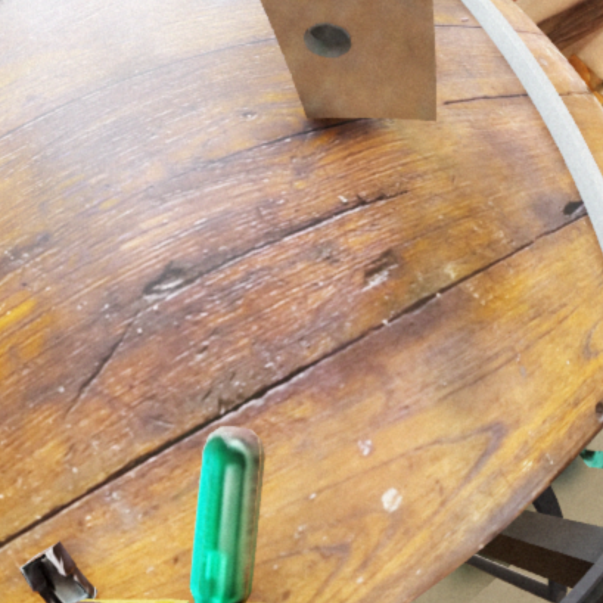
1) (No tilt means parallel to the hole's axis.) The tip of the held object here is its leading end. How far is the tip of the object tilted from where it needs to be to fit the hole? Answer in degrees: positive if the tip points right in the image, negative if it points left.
-5°
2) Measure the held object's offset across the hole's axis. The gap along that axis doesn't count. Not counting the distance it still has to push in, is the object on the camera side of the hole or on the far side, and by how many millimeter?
On the far side, 5.1 mm.
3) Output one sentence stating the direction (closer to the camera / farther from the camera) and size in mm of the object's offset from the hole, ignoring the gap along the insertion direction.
The object is 5.1 mm farther from the camera.
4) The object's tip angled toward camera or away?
away
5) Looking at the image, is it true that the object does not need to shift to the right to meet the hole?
No
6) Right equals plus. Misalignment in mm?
-4.0 mm
